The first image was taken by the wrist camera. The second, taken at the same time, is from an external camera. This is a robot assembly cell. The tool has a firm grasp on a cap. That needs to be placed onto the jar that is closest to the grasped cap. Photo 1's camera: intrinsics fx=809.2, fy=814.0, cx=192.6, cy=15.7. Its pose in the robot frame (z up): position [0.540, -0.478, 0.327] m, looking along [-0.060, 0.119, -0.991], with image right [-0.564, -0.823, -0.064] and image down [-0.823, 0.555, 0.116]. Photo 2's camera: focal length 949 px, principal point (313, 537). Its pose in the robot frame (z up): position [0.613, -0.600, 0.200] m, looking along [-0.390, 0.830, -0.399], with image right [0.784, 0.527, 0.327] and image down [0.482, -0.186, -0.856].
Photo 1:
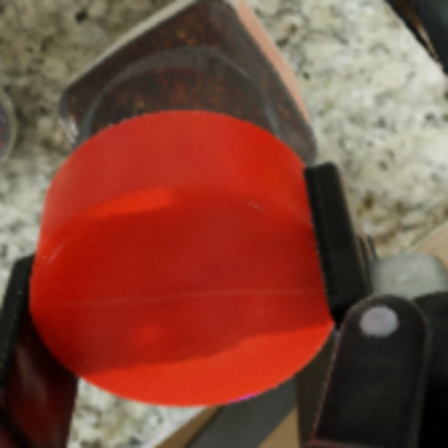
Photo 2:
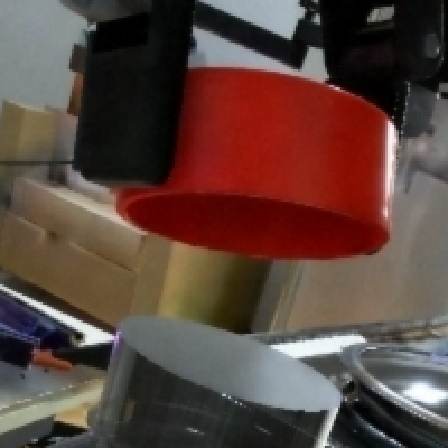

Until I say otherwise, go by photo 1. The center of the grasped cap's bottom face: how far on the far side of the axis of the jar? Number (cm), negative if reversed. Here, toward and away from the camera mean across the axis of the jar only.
0.0
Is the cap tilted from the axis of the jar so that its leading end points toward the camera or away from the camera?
Toward
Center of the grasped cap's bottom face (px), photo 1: (182, 221)
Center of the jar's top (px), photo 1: (175, 174)
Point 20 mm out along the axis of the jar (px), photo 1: (167, 204)
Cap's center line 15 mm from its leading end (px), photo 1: (182, 279)
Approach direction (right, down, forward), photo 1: [0.06, -0.12, 0.99]
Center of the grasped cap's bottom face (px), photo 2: (253, 232)
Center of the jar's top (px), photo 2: (233, 359)
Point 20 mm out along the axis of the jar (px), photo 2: (261, 270)
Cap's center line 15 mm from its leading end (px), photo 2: (260, 156)
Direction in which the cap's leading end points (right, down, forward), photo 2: [-0.10, 0.99, 0.10]
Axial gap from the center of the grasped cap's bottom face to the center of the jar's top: 2.7 cm
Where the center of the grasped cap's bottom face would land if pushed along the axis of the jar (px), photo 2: (216, 354)
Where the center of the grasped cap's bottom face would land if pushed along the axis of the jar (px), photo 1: (191, 179)
